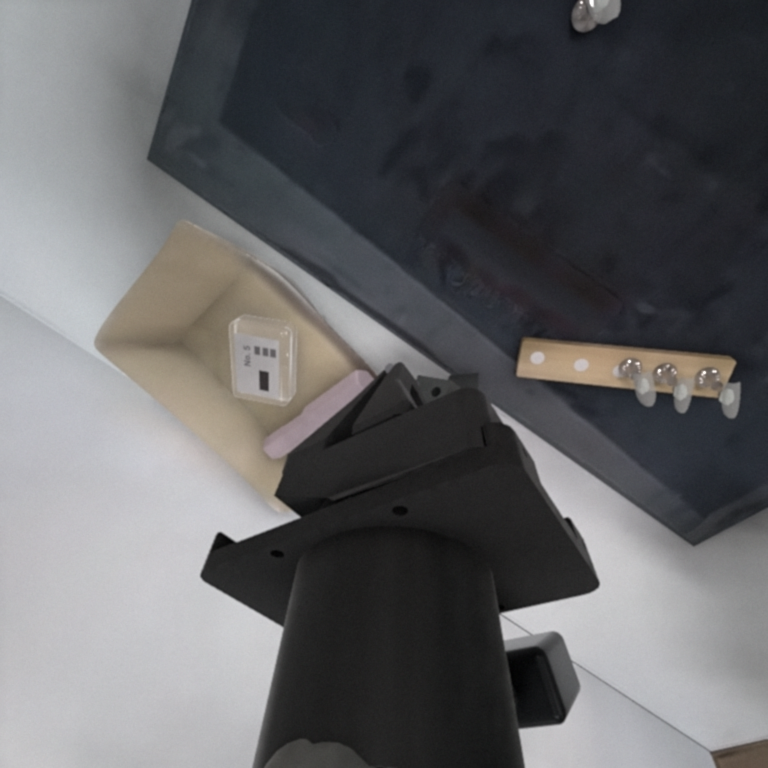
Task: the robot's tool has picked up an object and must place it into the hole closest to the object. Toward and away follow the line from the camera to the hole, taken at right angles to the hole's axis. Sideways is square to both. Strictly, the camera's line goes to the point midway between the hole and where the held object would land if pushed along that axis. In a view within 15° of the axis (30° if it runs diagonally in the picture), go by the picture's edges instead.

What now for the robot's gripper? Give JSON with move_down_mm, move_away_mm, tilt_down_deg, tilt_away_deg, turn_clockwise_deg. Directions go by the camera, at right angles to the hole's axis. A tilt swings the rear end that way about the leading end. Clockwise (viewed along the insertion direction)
{"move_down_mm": -3.5, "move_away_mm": -5.5, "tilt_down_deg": 0, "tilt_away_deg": 7, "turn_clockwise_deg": 0}
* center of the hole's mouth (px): [436, 391]
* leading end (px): [415, 385]
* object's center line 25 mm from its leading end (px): [390, 369]
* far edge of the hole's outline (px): [432, 389]
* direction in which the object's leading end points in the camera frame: [0.51, 0.31, 0.80]
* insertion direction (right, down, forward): [0.59, 0.37, 0.72]
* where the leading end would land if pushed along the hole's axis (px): [425, 392]
